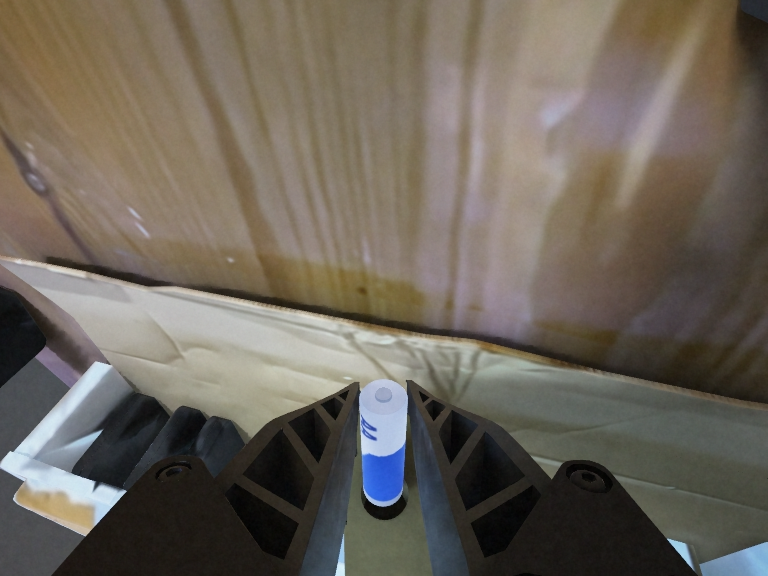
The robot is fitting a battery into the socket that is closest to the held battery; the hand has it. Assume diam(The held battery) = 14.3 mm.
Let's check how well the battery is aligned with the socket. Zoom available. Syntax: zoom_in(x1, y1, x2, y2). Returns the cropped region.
zoom_in(300, 360, 460, 520)
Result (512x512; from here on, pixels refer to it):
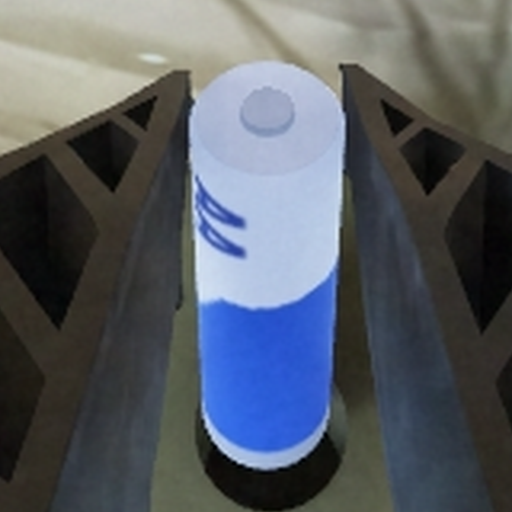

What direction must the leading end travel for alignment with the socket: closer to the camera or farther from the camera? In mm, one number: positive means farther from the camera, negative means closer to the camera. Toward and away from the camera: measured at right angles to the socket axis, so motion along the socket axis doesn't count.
0
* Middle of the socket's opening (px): (271, 425)

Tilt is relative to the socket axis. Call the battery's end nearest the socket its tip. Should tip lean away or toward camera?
away

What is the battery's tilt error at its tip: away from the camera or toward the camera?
The tip is off by 11° toward the camera.
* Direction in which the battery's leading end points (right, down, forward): [0.00, 0.84, 0.55]
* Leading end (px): (266, 408)
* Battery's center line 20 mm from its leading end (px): (266, 303)

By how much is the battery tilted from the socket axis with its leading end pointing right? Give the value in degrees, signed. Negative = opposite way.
-2

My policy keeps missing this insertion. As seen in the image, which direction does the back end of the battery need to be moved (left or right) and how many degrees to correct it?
Left, 2 degrees
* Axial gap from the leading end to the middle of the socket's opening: 6 mm
